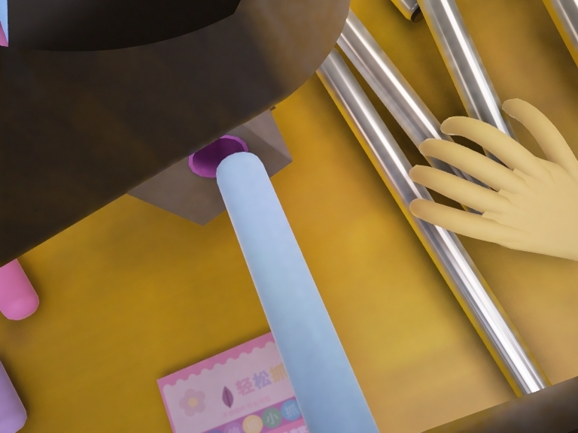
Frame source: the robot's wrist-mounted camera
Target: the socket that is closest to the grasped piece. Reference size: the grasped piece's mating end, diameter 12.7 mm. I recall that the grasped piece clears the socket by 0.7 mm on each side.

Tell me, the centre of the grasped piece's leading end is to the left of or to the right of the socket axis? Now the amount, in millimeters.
4 mm right
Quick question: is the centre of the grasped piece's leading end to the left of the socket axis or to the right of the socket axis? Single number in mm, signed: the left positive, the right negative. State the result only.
-4
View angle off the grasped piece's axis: 55°
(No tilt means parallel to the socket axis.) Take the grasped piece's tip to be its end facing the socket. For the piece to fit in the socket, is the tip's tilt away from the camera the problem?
No
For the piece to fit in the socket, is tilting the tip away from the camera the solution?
Yes
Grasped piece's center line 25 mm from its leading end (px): (269, 246)
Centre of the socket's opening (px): (218, 157)
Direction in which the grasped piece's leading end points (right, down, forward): [-0.36, -0.81, 0.46]
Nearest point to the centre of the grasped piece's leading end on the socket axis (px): (223, 169)
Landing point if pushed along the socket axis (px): (232, 153)
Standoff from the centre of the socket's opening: 4 mm
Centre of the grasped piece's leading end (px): (237, 165)
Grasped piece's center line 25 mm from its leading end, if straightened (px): (266, 244)
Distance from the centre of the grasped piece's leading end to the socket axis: 4 mm
